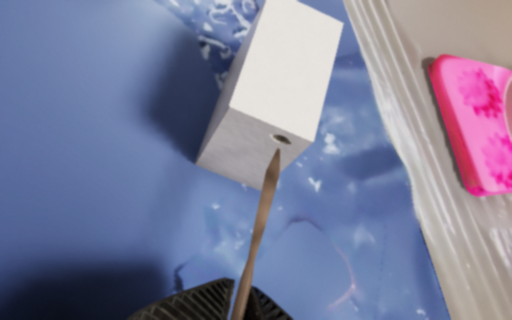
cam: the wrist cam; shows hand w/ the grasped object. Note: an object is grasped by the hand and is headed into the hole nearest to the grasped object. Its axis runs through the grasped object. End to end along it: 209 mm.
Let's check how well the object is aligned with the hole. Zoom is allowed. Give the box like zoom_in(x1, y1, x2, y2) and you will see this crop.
zoom_in(240, 110, 340, 210)
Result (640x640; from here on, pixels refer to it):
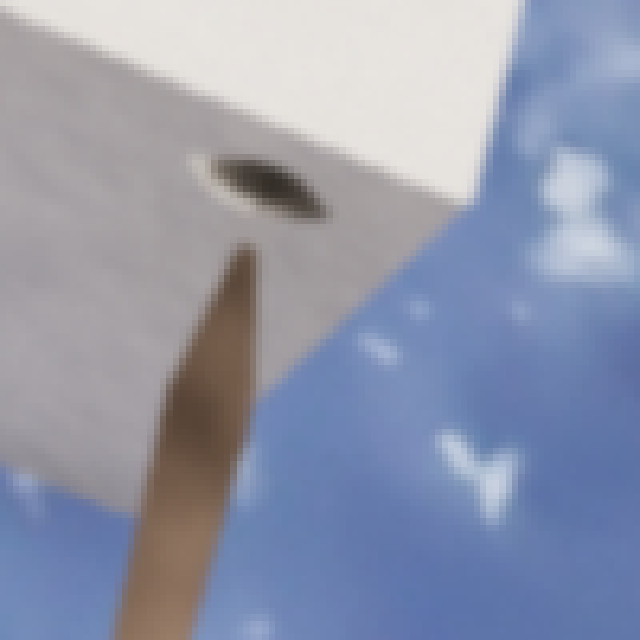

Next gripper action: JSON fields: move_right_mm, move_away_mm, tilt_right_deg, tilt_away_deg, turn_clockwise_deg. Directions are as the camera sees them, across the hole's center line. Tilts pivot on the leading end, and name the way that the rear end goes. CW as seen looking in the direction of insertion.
{"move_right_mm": -0.3, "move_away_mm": -2.8, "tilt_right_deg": -2, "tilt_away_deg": 1, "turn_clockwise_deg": 0}
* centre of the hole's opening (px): [259, 188]
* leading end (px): [248, 249]
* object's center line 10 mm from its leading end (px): [211, 400]
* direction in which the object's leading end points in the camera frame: [0.23, -0.86, 0.46]
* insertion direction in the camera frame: [0.26, -0.86, 0.44]
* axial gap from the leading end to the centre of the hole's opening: 2 mm
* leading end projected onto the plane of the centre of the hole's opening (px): [258, 212]
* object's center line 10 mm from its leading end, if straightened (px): [204, 399]
